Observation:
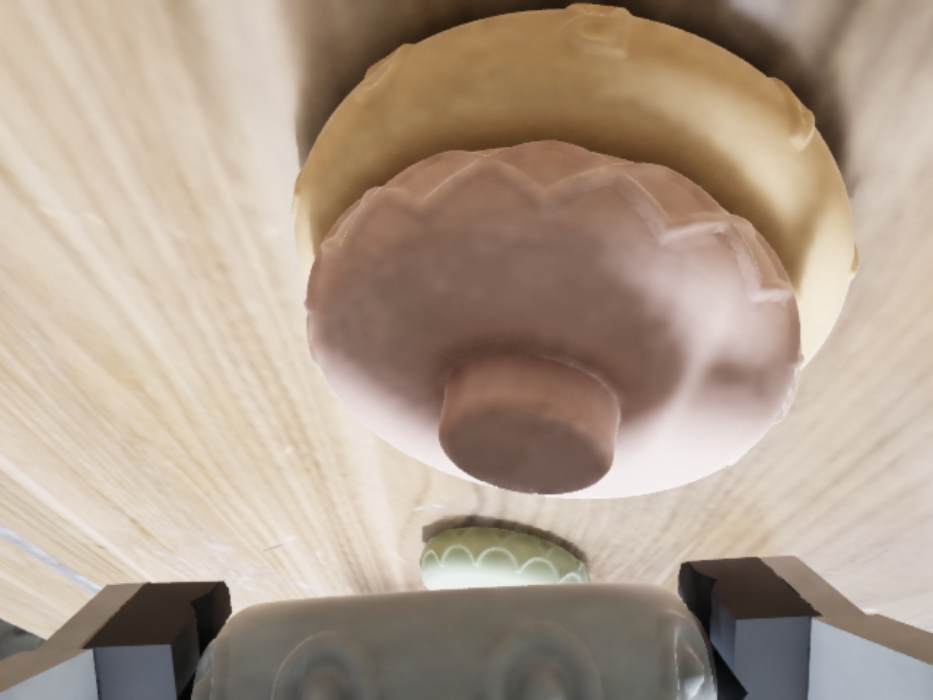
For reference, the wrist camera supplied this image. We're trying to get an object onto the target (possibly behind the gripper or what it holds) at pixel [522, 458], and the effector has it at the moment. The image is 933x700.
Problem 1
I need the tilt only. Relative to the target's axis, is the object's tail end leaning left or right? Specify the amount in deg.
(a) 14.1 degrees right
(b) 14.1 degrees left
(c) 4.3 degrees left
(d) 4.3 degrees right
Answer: a

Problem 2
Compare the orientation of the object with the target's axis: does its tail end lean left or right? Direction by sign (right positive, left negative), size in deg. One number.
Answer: 14.1

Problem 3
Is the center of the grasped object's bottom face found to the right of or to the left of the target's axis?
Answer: left

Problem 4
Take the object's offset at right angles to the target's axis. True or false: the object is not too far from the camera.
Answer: False

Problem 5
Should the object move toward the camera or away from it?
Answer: toward

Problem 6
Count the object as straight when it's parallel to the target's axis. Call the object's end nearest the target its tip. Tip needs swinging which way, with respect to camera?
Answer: Away from the camera.

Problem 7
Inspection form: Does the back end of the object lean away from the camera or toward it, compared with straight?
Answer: The back end leans 14.9° away from the camera.

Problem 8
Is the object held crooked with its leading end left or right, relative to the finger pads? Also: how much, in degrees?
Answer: left, 0.6 degrees
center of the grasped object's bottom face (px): (454, 594)
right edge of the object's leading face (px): (663, 582)
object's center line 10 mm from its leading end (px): (458, 679)
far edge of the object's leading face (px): (449, 598)
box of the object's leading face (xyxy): [232, 579, 671, 605]
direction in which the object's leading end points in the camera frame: [-0.05, -0.92, 0.38]

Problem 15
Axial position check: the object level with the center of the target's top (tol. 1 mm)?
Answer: no
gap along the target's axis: 19.9 mm
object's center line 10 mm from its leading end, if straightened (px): (438, 676)
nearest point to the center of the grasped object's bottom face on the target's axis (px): (500, 596)
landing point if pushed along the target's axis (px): (481, 460)
